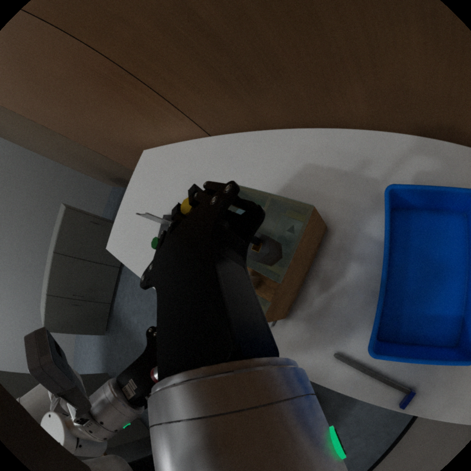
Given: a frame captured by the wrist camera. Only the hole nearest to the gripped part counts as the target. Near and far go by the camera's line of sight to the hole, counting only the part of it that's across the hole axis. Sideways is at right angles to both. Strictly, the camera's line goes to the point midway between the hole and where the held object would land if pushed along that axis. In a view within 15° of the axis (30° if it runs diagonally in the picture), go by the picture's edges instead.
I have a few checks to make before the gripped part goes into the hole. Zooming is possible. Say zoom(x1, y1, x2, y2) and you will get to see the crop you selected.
zoom(220, 180, 320, 280)
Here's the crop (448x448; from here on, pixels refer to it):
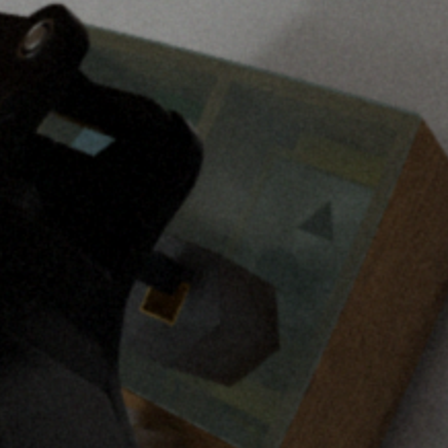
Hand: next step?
Twist the gripped part 6° counterclockwise, as seen from its back end. Shift the gripped part 6 mm toward the bottom of the picture. Then push it straight in.
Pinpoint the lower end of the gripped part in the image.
(172, 277)
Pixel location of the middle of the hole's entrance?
(164, 297)
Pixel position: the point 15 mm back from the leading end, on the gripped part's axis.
(145, 263)
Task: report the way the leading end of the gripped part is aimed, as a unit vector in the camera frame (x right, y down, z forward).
[0.55, 0.26, 0.79]
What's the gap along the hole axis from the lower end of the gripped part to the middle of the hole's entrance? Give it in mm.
1 mm
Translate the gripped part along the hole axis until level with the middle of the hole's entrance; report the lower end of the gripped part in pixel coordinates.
(173, 278)
